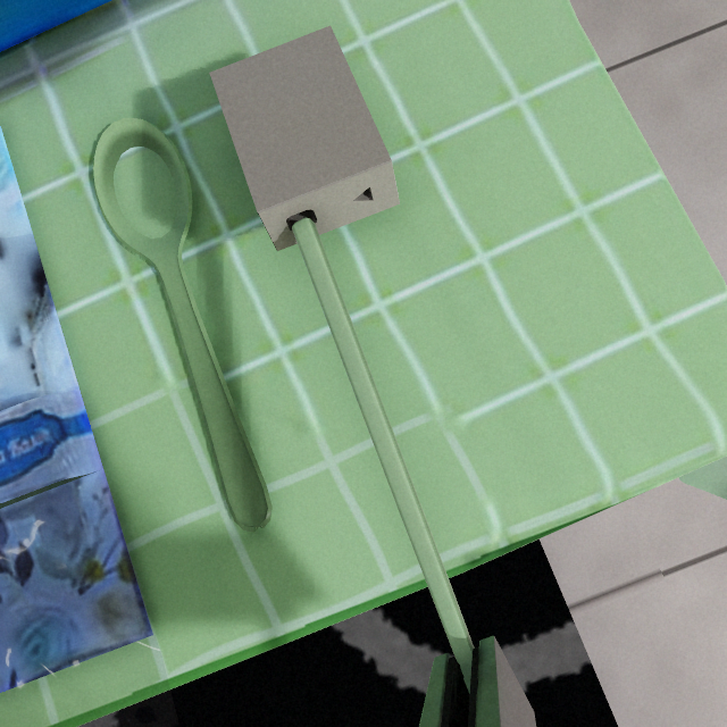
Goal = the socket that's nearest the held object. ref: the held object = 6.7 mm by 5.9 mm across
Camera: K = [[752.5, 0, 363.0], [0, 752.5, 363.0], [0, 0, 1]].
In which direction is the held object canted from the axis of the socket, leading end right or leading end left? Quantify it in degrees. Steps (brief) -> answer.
Leading end at [302, 223]
50 mm back along its center line: [355, 363]
If it were straight, that would be at [353, 359]
The difference has a component of 0.9 px right
At about 3.48 px/mm, that's 0.9 / 3.48 = 0.3 mm
Its tail end leans asin(0.3 / 50) = 0° that way
Answer: 0°

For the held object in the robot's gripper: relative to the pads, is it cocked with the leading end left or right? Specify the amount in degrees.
0°

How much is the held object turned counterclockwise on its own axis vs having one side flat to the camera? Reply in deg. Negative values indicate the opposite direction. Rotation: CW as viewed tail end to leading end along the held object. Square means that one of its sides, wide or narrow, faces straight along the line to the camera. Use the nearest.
14

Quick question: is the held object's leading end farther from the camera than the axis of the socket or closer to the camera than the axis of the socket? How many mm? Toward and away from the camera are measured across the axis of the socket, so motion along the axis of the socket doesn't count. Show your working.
Leading end at [302, 223], socket at [301, 220]
Gap along the axis ≈ 1.2 mm
Pushed straight in, it lands at [301, 220]
Its miss has a component of 0.6 px closer to the camera
Scale that way ≈ 1.9 px/mm
Offset = 0.6 / 1.9 = 0.3 mm
Answer: 0.3 mm closer

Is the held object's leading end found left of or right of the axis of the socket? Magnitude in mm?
0.1 mm left

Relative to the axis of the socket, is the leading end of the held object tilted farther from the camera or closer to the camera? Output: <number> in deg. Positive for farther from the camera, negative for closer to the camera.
-4

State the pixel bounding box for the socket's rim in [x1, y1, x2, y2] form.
[286, 209, 316, 231]

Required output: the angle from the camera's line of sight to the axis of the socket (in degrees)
54

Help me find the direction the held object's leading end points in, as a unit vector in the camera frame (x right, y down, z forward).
[-0.34, -0.88, 0.35]
